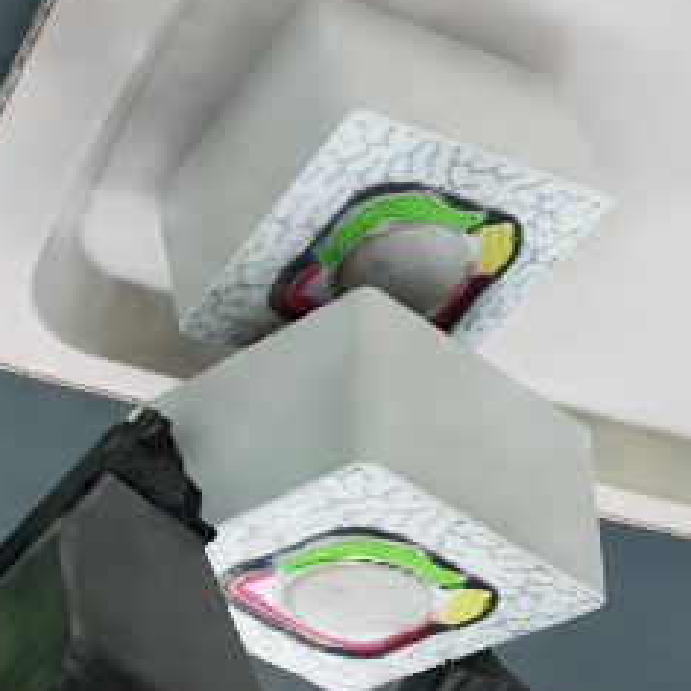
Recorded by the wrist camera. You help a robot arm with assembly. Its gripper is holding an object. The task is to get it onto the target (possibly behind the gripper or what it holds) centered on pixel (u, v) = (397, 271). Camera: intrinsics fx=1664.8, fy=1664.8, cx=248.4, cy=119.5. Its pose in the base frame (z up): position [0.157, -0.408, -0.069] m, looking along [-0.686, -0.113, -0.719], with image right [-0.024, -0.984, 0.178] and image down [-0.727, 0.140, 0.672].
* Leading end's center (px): (357, 417)
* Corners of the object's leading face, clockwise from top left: (122, 409), (367, 275), (596, 426), (348, 533)
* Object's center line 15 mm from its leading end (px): (355, 540)
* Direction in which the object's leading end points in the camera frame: [0.06, -0.74, 0.67]
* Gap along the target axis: 11.0 mm
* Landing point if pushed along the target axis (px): (335, 341)
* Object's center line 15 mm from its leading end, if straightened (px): (389, 532)

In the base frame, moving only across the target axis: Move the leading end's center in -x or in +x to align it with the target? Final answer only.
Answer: +x

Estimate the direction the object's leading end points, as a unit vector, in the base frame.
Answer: [0.08, -0.24, -0.97]

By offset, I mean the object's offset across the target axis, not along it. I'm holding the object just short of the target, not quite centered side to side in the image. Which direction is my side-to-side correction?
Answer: Rightward.

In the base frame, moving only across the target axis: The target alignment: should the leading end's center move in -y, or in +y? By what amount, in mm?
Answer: -y, 6.9 mm

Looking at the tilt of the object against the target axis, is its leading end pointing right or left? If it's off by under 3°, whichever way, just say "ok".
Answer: Right

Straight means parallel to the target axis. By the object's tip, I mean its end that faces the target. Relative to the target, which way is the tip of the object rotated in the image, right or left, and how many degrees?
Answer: Right, 14 degrees

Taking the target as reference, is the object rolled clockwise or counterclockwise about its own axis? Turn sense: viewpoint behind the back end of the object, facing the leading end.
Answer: Clockwise

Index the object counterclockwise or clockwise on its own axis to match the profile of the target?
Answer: Counterclockwise

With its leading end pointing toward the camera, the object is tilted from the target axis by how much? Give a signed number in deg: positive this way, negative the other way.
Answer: 2

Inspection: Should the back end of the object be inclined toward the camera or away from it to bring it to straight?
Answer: The back end should be inclined 2° toward the camera.

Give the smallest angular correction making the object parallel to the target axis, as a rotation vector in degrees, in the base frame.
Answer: [14, 5, 0]

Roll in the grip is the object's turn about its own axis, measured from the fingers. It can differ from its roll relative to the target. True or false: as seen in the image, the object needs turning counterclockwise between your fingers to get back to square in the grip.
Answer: True

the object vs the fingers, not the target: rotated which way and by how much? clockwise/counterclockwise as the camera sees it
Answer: clockwise, 5°

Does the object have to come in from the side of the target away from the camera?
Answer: Yes

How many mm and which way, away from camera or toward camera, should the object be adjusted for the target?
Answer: 9.1 mm toward the camera.
